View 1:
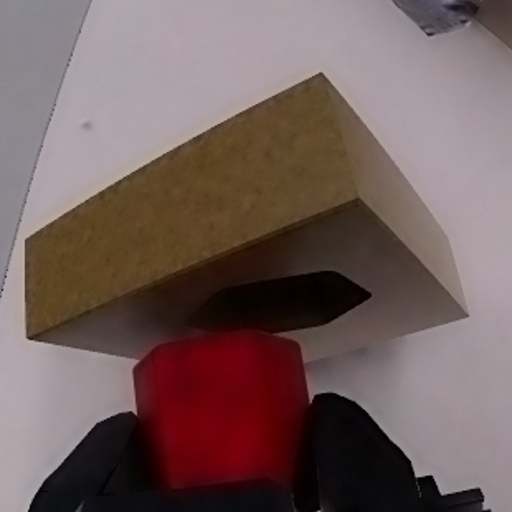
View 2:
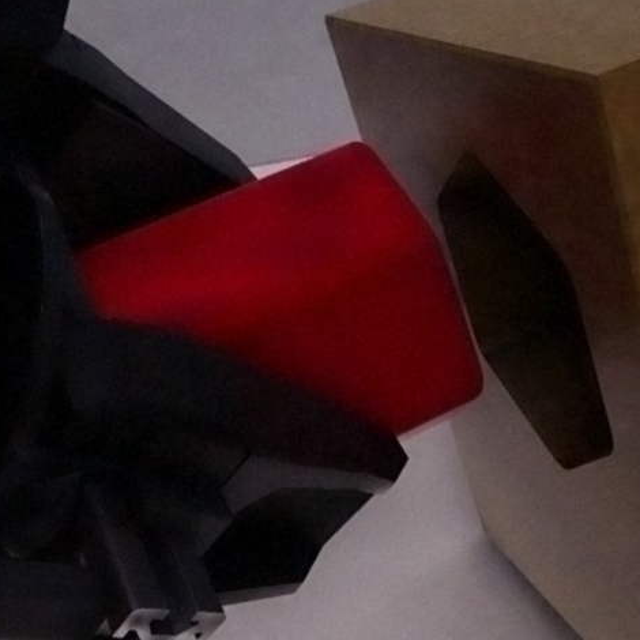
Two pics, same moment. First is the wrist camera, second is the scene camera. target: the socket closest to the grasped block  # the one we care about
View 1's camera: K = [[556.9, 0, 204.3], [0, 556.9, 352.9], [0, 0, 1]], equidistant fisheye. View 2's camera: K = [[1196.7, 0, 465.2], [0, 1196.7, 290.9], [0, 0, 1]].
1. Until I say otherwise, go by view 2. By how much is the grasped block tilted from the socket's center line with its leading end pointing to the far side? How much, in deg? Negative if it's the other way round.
-1
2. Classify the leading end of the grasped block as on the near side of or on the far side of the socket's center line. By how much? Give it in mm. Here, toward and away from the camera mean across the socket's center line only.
Far side, 15.1 mm
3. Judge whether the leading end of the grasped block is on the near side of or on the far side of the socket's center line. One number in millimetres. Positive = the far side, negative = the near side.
15.1
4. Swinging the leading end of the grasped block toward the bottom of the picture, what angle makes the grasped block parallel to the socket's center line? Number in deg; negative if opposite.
1
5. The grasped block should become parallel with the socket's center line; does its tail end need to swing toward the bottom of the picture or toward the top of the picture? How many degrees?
Up, 1°
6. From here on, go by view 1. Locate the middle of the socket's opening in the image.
[279, 309]
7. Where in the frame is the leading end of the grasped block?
[215, 352]
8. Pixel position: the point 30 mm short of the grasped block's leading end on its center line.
[231, 472]
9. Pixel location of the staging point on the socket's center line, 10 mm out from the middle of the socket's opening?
[285, 349]
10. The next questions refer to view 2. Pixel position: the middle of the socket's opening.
[518, 316]
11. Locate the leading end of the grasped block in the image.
[417, 277]
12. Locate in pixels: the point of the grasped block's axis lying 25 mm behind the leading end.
[252, 350]
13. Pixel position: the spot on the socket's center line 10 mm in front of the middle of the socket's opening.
[449, 346]
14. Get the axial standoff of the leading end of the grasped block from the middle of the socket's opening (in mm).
6.5 mm
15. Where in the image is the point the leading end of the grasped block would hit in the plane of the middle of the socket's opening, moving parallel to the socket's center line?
[458, 260]
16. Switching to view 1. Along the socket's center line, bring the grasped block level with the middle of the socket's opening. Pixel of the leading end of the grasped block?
[211, 327]
